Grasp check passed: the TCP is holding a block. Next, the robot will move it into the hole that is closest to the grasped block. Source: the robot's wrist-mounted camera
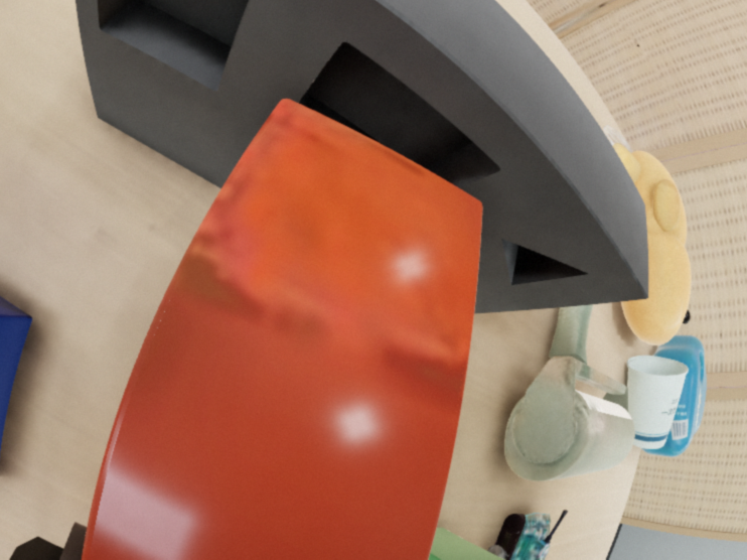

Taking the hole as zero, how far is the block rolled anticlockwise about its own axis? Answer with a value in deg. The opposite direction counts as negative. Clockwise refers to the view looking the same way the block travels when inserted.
11
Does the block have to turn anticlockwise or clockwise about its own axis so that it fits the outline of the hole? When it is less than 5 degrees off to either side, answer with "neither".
clockwise
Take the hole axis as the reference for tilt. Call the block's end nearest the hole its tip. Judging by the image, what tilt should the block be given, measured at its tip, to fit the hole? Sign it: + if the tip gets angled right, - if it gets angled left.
3°
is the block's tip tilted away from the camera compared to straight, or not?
yes
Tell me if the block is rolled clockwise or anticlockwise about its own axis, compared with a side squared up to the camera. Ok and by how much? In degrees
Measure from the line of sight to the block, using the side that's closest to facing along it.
10 degrees clockwise
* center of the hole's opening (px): [382, 143]
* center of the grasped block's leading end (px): [353, 197]
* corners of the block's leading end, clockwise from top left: [283, 93], [485, 199], [398, 267], [252, 201]
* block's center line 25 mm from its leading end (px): [312, 318]
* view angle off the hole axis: 50 degrees
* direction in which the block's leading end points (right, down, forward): [0.23, -0.84, 0.48]
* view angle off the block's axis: 51 degrees
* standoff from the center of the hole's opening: 15.0 mm
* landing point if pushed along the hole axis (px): [378, 142]
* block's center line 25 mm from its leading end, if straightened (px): [301, 320]
